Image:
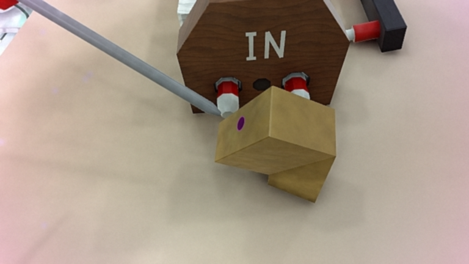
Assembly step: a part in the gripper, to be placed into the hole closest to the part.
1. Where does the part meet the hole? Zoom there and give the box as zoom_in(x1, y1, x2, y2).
zoom_in(160, 50, 260, 150)
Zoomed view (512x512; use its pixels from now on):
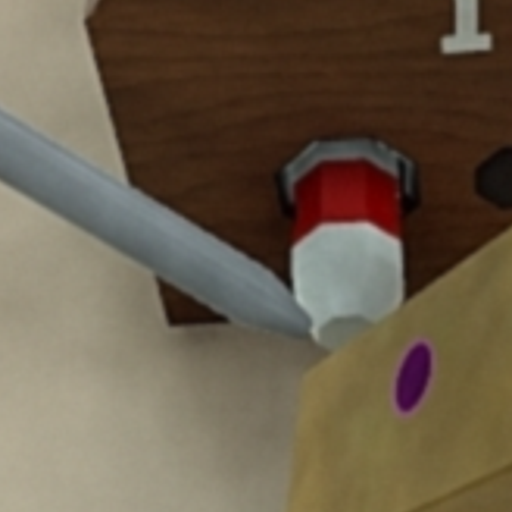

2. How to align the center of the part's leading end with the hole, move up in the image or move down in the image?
down

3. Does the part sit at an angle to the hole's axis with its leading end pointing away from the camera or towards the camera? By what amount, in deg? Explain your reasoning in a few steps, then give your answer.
If it were straight, the part would be seen about 69° from end-on
It's seen about 83° from end-on
Its rear end leans 83 - 69 = 14° away from the camera, so its leading end points towards the camera
So: towards, 14 degrees

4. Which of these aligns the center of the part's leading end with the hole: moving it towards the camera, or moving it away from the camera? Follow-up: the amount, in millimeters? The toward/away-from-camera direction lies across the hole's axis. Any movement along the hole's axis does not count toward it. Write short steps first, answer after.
Leading end at [308, 330], hole at [413, 377]
Gap along the axis ≈ 8.9 mm
Pushed straight in, it lands at [388, 355]
Its miss has a component of 30.3 px away from the camera
Scale that way ≈ 4.2 px/mm
Offset = 30.3 / 4.2 = 7.2 mm
So: towards, 7.2 mm
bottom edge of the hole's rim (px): [402, 411]
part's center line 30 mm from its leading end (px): [37, 167]
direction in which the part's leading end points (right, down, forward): [0.85, 0.50, 0.19]
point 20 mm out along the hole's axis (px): [222, 319]
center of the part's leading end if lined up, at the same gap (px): [330, 352]
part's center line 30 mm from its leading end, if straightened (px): [10, 238]
